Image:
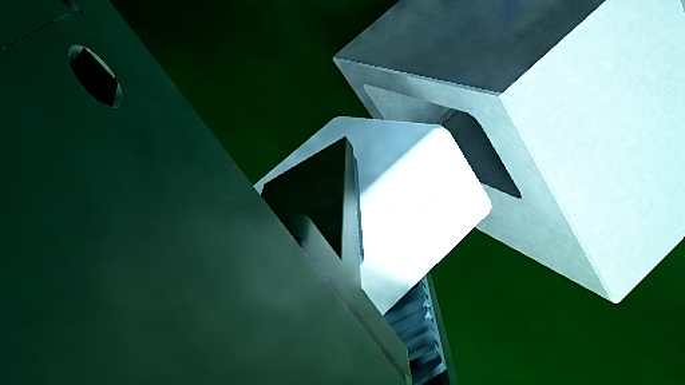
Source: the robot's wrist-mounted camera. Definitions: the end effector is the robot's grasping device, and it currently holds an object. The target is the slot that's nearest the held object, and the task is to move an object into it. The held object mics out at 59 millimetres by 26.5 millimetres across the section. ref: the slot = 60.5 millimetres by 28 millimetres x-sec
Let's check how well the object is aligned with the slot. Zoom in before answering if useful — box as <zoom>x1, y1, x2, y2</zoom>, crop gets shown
<zoom>280, 10, 620, 350</zoom>
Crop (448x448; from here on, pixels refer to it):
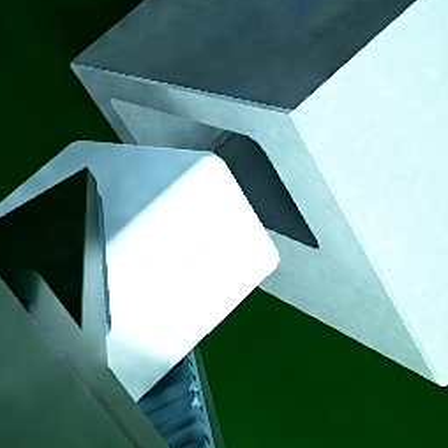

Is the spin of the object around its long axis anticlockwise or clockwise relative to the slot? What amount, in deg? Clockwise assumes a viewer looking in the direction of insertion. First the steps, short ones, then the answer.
Across its leading end, its midline runs from (140, 141) to (200, 235)
Matched to the slot, that would run from (142, 141) to (197, 234)
So it's rolled about 5° anticlockwise
Final answer: 5° anticlockwise

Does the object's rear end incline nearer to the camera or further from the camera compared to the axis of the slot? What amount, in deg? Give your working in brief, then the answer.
If it were straight, the object would be seen about 75° from end-on
It's seen about 69° from end-on
Its rear end leans 75 - 69 = 6° nearer to the camera, so its leading end points further from the camera
Final answer: 6° nearer

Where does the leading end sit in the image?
(171, 189)

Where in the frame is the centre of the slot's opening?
(202, 165)

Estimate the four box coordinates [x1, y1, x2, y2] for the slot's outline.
[106, 96, 324, 253]

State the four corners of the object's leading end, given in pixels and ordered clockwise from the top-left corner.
(78, 136), (223, 148), (288, 257), (134, 218)

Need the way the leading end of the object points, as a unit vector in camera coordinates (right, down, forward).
[0.73, -0.64, 0.25]

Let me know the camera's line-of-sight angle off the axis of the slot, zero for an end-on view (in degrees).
73

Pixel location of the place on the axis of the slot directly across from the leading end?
(172, 192)

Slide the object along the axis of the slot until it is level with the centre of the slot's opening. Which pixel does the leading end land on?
(201, 163)

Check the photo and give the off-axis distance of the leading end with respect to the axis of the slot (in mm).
0.8
